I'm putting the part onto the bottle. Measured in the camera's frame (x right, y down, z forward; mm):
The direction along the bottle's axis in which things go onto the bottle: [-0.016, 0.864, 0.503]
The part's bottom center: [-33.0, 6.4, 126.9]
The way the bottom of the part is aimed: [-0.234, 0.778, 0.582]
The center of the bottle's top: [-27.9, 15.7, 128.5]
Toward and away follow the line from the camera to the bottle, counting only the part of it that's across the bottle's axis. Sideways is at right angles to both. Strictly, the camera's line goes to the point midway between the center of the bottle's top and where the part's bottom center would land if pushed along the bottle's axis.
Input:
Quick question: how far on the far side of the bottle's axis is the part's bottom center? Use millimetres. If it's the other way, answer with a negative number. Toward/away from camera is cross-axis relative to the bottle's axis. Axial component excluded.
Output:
+5
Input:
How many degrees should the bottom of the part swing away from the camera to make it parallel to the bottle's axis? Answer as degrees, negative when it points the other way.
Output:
-10
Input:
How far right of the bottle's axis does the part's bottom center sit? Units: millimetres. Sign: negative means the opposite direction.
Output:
-4
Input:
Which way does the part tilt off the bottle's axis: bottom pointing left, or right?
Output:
left
